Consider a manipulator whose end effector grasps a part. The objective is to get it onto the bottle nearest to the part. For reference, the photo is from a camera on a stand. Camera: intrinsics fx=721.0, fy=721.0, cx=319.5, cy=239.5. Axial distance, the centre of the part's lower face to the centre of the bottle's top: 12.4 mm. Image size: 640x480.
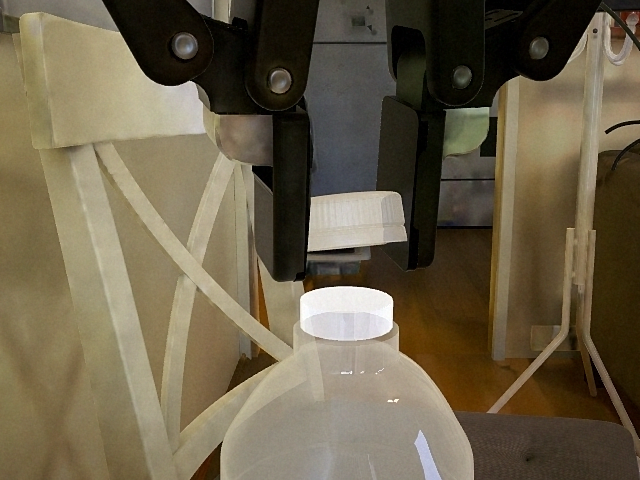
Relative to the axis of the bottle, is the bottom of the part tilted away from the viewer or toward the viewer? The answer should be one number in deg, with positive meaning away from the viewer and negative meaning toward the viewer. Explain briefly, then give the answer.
If it were straight, the part would be seen about 78° from end-on
It's seen about 91° from end-on
Its top leans 91 - 78 = 13° away from the viewer, so its bottom points toward the viewer
=> -13
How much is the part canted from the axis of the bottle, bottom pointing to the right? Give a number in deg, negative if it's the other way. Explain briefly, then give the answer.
Bottom at (347, 247)
10 mm back along its center line: (343, 204)
If it were straight, that would be at (348, 204)
The difference has a component of 4.5 px to the left
At about 4.34 px/mm, that's 4.5 / 4.34 = 1.0 mm
Its top leans asin(1.0 / 10) = 6° that way, so its bottom points to the right
=> +6
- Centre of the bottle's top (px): (346, 298)
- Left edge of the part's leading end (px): (288, 252)
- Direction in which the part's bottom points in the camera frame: [0.09, 1.00, -0.03]
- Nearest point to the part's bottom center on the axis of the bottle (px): (346, 246)
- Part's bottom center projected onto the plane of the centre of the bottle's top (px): (347, 298)
